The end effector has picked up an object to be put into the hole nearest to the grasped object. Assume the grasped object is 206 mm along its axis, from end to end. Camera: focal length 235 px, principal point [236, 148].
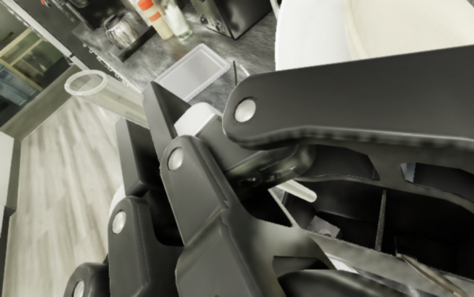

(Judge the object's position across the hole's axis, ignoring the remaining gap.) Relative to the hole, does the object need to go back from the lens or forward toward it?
Forward toward the lens, 7 mm.

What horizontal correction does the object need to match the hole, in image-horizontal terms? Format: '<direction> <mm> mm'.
left 7 mm

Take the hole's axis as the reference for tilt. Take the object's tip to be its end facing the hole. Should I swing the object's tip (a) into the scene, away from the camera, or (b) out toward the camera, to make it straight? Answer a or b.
b

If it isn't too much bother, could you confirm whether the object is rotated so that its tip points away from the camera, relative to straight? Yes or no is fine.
Yes

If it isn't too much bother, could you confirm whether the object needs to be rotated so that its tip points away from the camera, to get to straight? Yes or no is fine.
No

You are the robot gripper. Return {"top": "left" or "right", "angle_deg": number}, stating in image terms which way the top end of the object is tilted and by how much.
{"top": "left", "angle_deg": 12}

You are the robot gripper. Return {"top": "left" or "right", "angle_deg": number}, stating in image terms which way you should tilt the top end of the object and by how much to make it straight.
{"top": "right", "angle_deg": 12}

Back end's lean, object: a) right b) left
b
